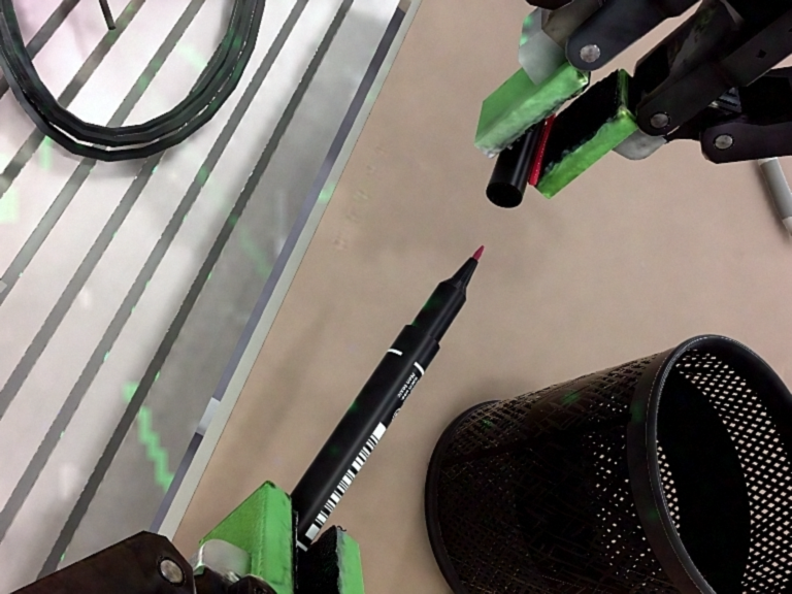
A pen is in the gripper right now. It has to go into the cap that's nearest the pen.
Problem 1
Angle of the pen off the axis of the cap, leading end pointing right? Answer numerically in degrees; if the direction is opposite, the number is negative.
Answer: 14
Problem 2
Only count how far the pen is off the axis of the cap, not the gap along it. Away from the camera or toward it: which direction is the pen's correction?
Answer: Away from the camera.
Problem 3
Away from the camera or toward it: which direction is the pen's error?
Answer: Toward the camera.
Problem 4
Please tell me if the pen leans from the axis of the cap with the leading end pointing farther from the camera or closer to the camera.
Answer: closer
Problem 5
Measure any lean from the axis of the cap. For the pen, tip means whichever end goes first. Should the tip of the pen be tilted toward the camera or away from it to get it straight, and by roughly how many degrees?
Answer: Away from the camera, 12°
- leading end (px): [483, 245]
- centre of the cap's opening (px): [503, 195]
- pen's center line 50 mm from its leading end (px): [381, 397]
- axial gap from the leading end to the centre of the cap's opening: 24.0 mm
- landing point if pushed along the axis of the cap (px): [505, 181]
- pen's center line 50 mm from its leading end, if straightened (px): [430, 405]
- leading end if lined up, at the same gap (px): [482, 259]
